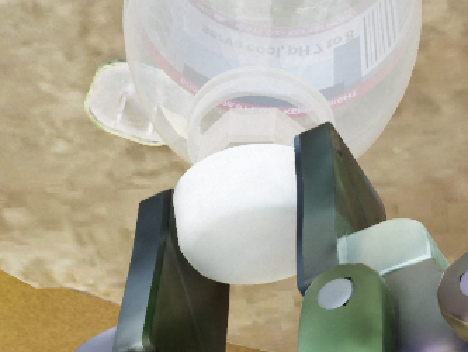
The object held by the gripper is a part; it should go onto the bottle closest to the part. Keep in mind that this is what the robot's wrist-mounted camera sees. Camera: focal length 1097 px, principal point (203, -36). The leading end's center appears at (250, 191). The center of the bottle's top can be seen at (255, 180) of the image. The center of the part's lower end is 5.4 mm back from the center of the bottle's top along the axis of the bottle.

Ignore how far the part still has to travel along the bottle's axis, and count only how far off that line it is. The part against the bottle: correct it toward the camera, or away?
away
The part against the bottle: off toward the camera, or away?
toward the camera
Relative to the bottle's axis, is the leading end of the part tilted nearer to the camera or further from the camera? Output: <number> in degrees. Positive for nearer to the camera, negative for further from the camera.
13
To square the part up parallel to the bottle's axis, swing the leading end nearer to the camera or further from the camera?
further
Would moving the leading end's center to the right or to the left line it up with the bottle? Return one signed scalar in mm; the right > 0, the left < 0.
0.5
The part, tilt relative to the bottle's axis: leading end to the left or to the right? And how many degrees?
left, 13°
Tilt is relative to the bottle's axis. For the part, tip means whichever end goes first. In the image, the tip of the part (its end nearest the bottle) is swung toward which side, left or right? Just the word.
left
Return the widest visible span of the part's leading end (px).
156 px
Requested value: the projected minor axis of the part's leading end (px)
90 px
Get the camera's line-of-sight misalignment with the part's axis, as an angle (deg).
56°
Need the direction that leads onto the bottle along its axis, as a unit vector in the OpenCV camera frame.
[0.10, -0.49, 0.86]
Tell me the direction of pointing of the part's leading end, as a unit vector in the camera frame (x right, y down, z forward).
[-0.11, -0.68, 0.72]
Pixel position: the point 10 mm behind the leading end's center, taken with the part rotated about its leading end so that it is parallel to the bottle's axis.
(246, 232)
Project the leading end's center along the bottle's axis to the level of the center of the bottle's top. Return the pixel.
(252, 170)
